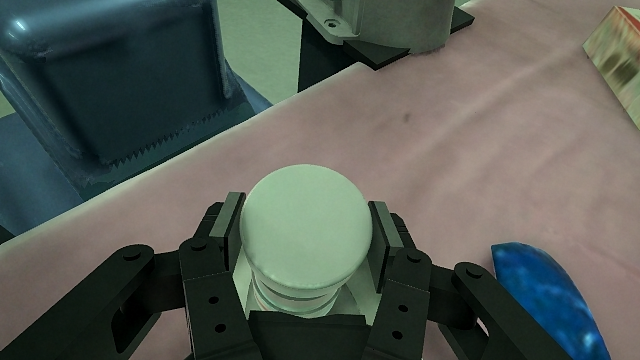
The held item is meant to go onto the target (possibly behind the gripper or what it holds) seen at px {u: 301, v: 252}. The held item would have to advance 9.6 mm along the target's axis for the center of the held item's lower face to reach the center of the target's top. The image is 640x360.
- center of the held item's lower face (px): (304, 235)
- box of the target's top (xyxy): [252, 211, 347, 301]
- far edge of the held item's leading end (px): (312, 183)
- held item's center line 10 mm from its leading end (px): (306, 227)
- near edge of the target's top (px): (293, 301)
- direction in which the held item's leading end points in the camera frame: [-0.10, 0.48, 0.87]
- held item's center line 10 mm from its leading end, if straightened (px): (306, 225)
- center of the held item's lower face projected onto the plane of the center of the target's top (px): (303, 244)
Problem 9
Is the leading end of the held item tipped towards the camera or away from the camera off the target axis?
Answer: away
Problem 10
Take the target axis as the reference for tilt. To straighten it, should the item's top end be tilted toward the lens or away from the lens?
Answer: Away from the lens, 7 degrees.
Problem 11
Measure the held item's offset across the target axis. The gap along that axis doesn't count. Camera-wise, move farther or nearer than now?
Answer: Nearer
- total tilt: 7°
